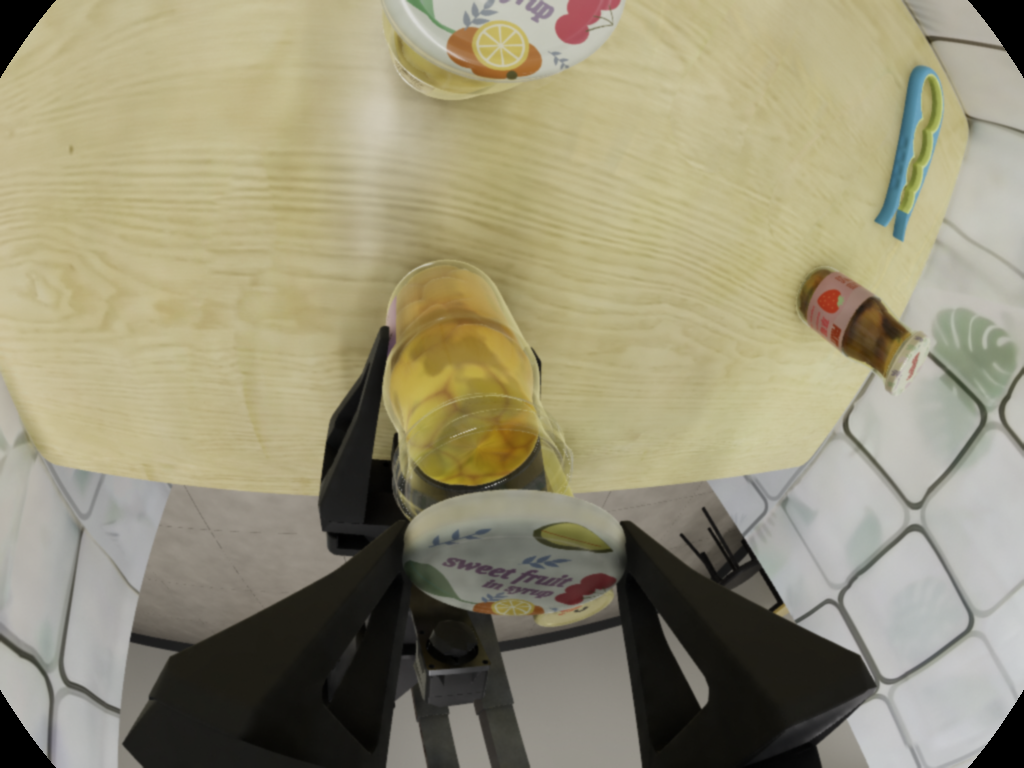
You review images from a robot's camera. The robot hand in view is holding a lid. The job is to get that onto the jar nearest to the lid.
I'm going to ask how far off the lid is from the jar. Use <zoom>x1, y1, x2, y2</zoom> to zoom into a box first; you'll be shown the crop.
<zoom>220, 300, 650, 730</zoom>
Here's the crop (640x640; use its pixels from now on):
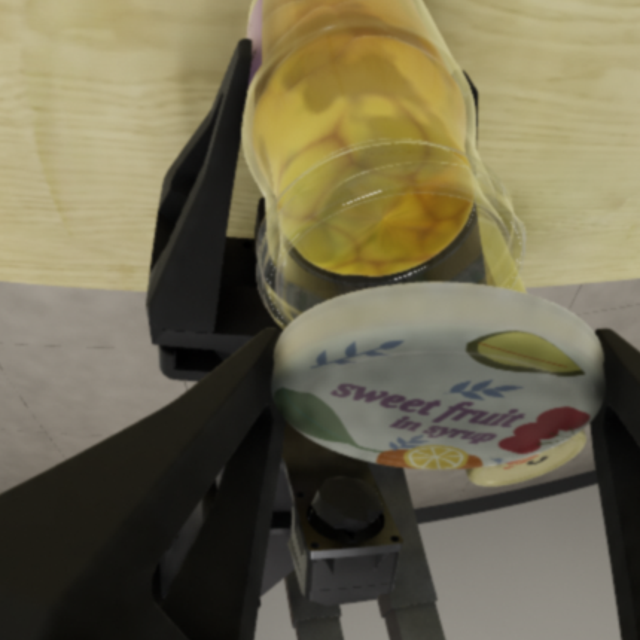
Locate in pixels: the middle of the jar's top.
(398, 287)
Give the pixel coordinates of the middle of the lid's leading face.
(438, 376)
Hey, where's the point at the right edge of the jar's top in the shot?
(527, 251)
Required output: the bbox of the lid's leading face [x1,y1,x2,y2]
[275, 279, 603, 436]
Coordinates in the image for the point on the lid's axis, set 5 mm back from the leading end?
(438, 400)
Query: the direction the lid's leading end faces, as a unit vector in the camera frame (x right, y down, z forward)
[0.01, -0.62, 0.78]
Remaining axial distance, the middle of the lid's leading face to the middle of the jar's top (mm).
20.7 mm
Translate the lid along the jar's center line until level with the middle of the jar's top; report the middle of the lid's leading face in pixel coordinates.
(413, 289)
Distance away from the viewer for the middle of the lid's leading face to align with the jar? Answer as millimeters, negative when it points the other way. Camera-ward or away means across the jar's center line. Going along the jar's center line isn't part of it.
-1.9
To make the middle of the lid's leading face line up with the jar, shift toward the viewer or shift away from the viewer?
Toward
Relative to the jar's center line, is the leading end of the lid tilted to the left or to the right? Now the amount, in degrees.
Right, 14°
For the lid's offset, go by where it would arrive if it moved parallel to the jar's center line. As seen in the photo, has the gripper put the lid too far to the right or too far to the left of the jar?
It has put it too far to the right.
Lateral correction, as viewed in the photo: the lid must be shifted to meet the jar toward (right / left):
Left
